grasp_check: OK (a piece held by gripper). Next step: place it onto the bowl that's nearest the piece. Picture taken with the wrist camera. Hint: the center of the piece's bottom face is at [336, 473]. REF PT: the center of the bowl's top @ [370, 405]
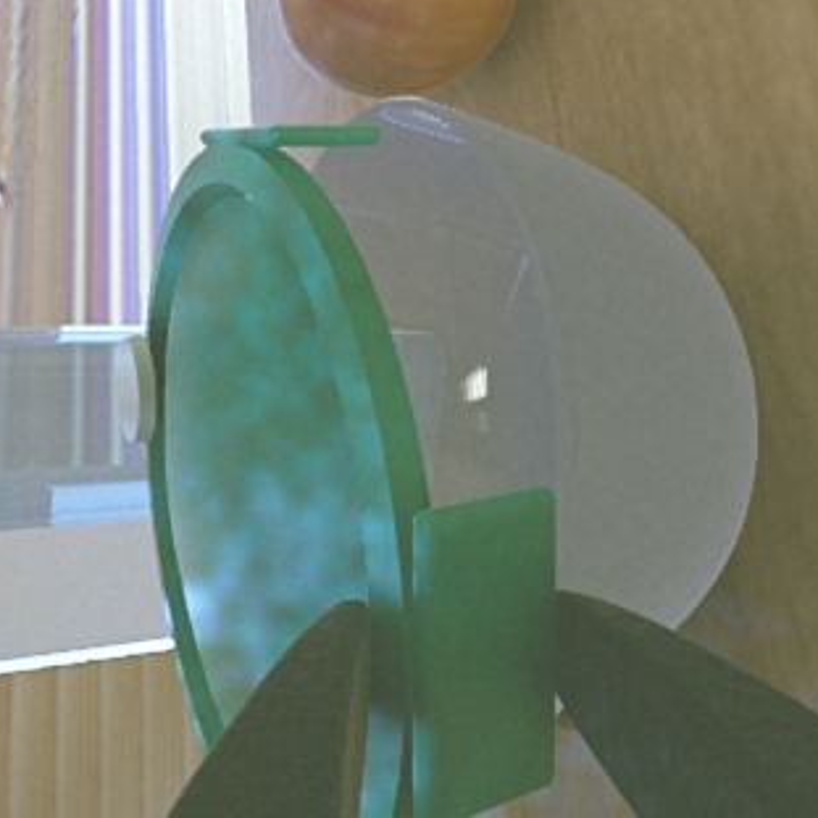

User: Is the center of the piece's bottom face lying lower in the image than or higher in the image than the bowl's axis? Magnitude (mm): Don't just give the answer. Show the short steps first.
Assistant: Leading end at [336, 473], bowl at [370, 405]
Gap along the axis ≈ 9.2 mm
Pushed straight on, it lands at [374, 471]
Its miss has a component of 65.3 px down in the image
Scale that way ≈ 4.69 px/mm
Offset = 65.3 / 4.69 = 13.9 mm
Answer: 13.9 mm lower
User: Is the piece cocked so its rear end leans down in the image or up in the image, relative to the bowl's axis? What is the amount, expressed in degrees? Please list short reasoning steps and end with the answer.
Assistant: Leading end at [336, 473]
30 mm back along its center line: [201, 498]
If it were straight, that would be at [200, 483]
The difference has a component of 15.4 px down in the image
At about 5.23 px/mm, that's 15.4 / 5.23 = 2.9 mm
Its rear end leans asin(2.9 / 30) = 6° that way, so its leading end points up in the image
Answer: 6 degrees down
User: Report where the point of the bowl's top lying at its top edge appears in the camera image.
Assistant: [354, 112]
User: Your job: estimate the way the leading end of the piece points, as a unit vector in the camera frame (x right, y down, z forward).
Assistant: [0.90, -0.03, 0.44]
